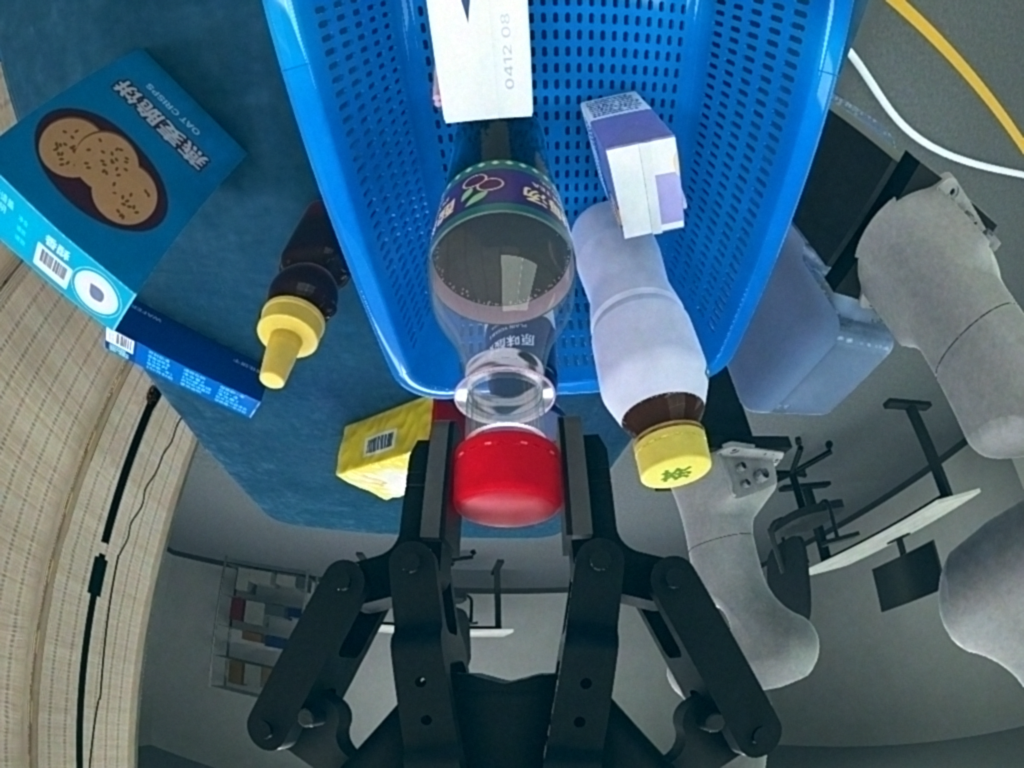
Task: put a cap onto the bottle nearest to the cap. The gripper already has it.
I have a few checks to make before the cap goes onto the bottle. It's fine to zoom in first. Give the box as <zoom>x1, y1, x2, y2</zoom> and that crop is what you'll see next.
<zoom>410, 400, 590, 580</zoom>
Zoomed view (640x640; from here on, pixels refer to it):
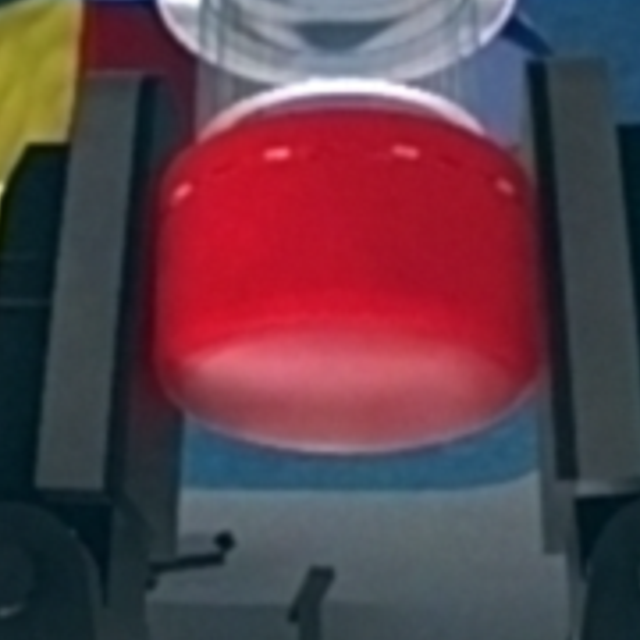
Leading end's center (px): [346, 203]
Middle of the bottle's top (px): [341, 155]
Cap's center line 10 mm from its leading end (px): [346, 313]
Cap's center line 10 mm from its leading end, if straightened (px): [349, 315]
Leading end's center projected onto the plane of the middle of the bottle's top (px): [344, 138]

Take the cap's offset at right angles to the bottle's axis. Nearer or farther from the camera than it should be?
nearer

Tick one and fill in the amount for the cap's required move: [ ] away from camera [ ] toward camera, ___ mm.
Away from camera, 3.0 mm

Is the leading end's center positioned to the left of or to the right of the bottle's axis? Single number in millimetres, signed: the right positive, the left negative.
+0.3

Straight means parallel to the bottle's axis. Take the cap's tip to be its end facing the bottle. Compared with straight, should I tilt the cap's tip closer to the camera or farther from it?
Closer to the camera.

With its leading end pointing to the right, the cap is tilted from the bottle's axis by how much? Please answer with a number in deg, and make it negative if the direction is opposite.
+1
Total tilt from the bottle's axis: 2°
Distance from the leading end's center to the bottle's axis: 3.1 mm
